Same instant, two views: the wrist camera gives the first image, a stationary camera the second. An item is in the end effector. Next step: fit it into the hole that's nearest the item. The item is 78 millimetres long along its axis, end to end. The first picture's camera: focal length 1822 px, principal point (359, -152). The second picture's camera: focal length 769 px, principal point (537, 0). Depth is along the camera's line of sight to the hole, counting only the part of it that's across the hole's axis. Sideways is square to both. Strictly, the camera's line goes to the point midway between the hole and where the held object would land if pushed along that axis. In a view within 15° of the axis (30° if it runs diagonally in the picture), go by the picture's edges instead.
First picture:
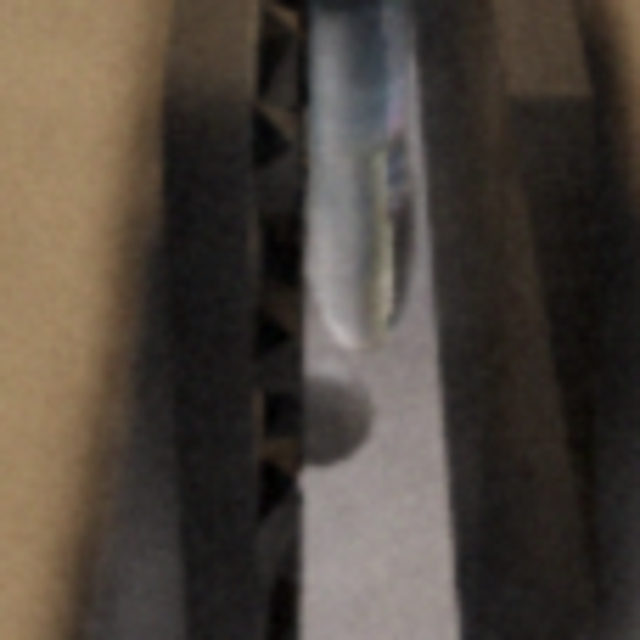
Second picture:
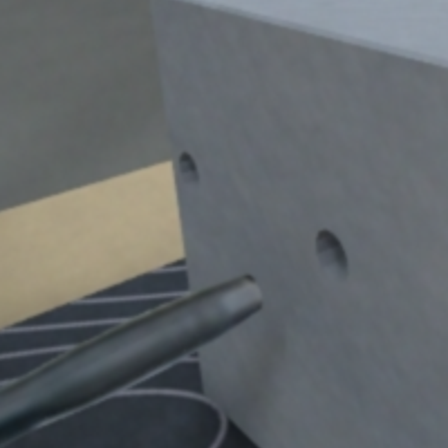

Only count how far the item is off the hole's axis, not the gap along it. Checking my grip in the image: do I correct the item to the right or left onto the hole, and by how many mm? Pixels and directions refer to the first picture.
Left, 3.3 mm
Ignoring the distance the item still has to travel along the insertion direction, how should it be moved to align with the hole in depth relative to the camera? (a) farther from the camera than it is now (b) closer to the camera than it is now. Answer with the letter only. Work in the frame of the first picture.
b
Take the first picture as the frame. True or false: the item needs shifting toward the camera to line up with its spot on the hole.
True
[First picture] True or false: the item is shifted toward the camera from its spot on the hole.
False
